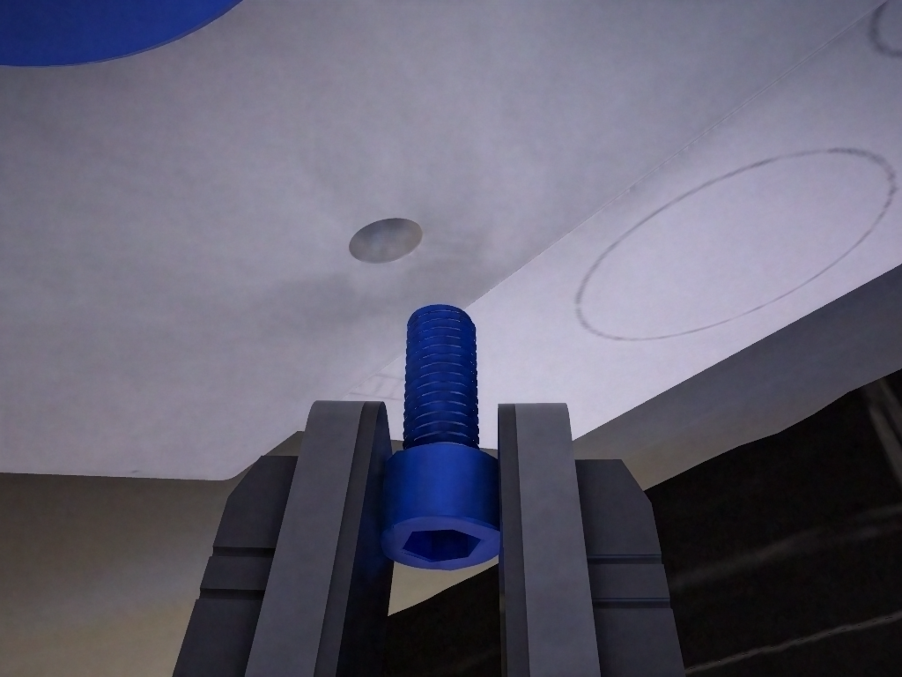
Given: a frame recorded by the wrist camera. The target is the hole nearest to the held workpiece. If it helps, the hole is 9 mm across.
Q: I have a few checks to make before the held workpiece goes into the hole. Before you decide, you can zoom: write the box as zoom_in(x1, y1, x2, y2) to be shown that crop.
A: zoom_in(250, 70, 680, 500)
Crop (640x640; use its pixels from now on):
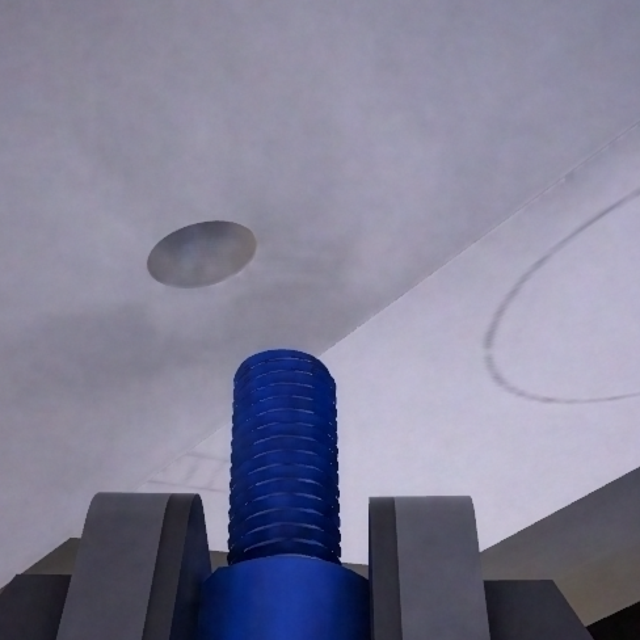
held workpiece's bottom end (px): [284, 381]
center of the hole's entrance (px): [203, 256]
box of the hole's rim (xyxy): [149, 222, 255, 288]
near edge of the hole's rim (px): [193, 225]
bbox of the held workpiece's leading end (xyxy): [233, 347, 336, 413]
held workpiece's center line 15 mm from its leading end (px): [285, 537]
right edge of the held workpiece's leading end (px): [336, 376]
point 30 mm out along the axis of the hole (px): [294, 601]
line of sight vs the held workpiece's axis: 50°
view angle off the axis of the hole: 56°
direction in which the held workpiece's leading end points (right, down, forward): [-0.01, -0.78, 0.63]
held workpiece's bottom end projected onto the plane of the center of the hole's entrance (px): [254, 276]
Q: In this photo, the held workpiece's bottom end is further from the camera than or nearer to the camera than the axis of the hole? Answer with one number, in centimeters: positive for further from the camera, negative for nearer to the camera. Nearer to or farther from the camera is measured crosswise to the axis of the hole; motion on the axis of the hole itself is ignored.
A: 0.49
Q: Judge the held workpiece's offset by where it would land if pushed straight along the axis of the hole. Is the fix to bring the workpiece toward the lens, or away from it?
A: Toward the lens, 4.9 mm.
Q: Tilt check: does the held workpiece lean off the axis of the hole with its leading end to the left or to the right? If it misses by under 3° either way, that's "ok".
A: right
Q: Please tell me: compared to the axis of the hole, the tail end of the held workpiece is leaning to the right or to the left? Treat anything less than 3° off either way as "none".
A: left
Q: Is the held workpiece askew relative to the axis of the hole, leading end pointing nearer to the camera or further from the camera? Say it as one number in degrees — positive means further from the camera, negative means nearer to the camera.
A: 14
